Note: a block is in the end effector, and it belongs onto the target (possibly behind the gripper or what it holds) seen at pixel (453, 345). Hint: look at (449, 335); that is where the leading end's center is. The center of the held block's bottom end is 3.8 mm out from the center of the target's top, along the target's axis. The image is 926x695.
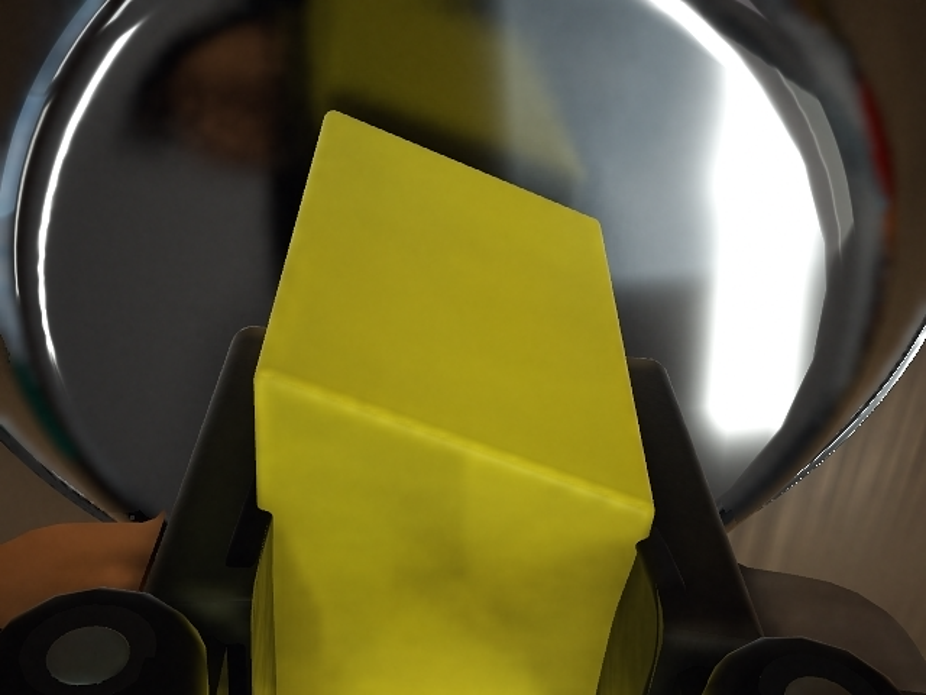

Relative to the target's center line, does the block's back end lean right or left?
Left
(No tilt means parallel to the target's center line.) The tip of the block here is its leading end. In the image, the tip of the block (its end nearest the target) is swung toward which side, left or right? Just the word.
right
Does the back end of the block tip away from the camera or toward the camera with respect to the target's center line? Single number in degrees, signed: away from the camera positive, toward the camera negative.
0
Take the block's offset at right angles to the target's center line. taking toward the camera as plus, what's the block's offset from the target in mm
+4.0 mm
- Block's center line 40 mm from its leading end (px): (440, 644)
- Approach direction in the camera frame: [-0.06, -0.58, 0.81]
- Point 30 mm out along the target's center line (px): (470, 546)
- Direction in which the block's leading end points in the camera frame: [0.01, -0.58, 0.82]
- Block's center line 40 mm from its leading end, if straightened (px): (475, 644)
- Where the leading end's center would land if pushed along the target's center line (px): (448, 315)
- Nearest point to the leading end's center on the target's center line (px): (454, 365)
